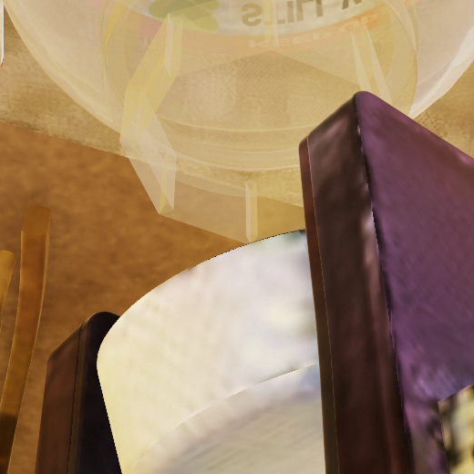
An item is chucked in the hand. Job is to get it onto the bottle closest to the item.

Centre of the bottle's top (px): (261, 148)
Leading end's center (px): (274, 320)
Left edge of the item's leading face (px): (97, 370)
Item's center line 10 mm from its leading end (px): (311, 438)
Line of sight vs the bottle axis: 42°
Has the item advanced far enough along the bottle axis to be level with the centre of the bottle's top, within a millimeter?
No
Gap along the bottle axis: 12 mm
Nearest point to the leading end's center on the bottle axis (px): (264, 254)
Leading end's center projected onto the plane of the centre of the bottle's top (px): (270, 213)
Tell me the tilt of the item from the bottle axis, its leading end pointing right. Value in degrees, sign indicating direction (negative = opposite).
-15
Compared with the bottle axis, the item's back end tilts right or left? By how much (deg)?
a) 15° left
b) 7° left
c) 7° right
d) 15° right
d
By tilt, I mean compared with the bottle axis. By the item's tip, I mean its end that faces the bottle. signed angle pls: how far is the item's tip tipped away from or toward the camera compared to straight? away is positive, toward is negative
-15°
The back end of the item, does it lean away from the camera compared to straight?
Yes
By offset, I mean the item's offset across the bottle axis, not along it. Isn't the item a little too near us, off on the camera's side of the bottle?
No
